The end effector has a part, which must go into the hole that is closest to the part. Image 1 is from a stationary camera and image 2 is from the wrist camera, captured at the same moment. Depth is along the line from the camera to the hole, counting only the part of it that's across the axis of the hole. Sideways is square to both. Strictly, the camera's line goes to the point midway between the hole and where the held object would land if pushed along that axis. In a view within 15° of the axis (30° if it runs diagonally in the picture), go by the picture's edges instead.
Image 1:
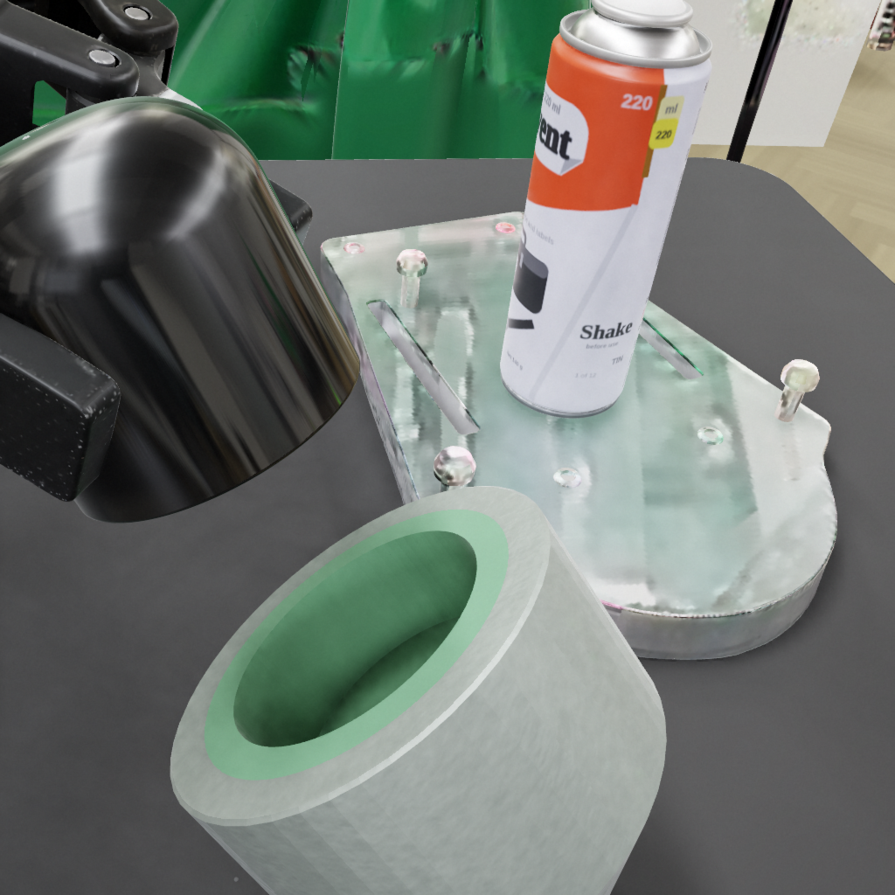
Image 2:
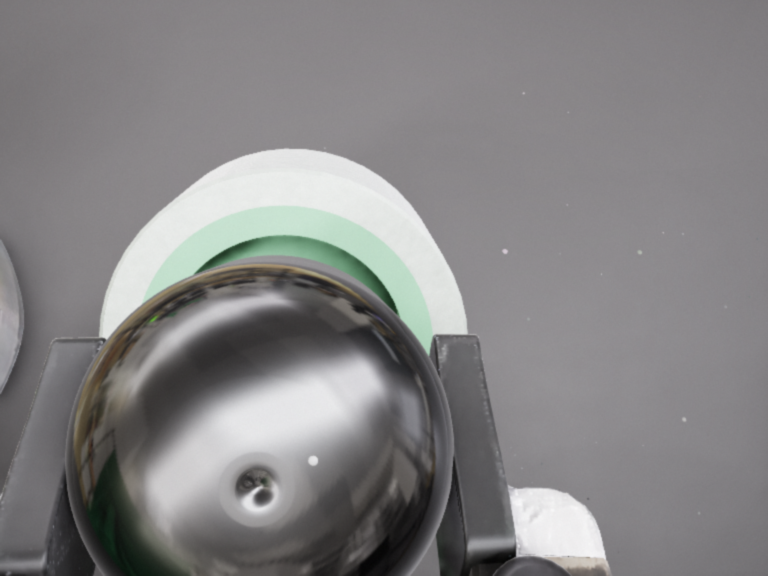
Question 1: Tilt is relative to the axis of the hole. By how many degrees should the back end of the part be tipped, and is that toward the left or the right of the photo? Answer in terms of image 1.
6°, toward the left.

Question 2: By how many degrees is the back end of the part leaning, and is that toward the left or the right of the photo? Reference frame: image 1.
6°, toward the right.

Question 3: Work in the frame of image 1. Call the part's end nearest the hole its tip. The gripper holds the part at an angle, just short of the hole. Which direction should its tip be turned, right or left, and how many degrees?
Right, 6 degrees

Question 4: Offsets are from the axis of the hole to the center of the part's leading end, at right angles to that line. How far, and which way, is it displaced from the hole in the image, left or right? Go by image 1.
4.2 mm right

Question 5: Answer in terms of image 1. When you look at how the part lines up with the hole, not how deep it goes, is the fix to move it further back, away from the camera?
Yes

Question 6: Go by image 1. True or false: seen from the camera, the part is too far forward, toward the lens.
True

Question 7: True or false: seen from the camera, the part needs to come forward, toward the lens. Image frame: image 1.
False

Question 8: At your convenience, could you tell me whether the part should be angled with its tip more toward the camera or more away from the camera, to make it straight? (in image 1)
Toward

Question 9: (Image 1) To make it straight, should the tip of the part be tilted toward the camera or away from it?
The tip should be tilted 10° toward the camera.

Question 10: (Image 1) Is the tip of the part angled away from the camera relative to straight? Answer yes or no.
yes
